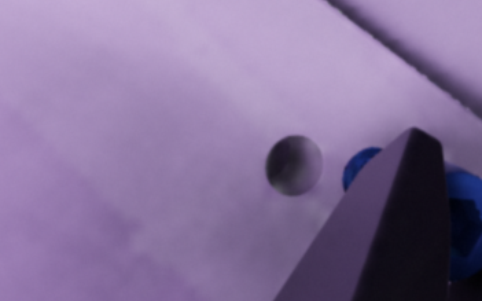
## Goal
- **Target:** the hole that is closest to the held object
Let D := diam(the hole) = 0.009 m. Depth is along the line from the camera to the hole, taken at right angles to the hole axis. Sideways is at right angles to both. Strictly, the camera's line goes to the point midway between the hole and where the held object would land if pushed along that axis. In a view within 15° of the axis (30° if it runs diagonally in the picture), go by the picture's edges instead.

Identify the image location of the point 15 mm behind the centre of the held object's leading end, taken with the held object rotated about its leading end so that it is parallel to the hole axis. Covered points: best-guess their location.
(421, 196)
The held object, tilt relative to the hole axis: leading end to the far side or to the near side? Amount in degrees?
far side, 4°
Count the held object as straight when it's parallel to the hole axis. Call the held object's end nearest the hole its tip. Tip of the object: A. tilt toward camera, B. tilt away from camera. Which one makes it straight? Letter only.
A
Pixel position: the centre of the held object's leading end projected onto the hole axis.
(356, 192)
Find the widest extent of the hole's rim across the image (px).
60 px
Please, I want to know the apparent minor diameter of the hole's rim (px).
56 px
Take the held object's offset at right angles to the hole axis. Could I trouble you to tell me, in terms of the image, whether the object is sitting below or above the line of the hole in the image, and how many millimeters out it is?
Above, 3 mm
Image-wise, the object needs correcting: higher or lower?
Lower
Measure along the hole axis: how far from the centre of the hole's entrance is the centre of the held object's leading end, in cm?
2.2 cm
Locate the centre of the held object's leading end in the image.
(370, 176)
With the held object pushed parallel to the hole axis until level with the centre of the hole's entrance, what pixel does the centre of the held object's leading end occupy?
(308, 151)
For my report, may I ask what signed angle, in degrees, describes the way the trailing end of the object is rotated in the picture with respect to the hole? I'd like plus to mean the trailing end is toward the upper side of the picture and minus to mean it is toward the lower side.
-3°
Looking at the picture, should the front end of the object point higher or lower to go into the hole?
lower
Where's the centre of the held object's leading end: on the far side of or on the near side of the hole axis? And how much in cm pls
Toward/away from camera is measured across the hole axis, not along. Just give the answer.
far side, 0.1 cm
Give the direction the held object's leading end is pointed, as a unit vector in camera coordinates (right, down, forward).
[-0.38, -0.20, 0.90]
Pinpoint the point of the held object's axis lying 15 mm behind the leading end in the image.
(411, 200)
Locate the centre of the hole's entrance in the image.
(295, 165)
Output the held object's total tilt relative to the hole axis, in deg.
5°
